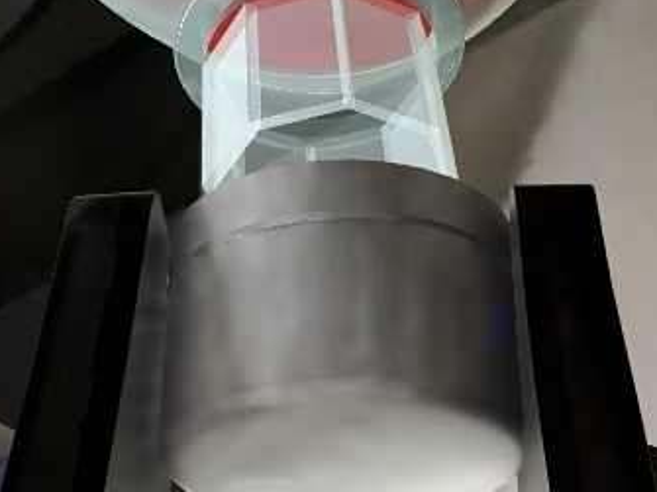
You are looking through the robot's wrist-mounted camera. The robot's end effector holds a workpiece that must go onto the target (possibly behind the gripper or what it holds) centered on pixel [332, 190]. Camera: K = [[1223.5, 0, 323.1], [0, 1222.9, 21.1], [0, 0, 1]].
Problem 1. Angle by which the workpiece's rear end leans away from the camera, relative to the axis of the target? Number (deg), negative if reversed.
+9
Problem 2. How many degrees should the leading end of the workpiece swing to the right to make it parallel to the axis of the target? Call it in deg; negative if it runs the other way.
-4
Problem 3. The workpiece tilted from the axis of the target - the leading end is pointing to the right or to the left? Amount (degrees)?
right, 4°
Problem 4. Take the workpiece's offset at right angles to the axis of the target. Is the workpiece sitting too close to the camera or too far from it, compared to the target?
Too close
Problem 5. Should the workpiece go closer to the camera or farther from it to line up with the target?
Farther
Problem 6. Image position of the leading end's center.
(341, 248)
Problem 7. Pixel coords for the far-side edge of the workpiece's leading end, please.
(349, 322)
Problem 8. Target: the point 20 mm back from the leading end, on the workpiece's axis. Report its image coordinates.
(346, 468)
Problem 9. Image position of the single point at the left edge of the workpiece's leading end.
(172, 254)
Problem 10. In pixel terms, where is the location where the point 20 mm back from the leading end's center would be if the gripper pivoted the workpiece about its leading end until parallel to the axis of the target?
(360, 450)
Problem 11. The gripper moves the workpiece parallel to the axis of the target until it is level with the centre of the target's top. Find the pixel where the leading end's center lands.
(334, 168)
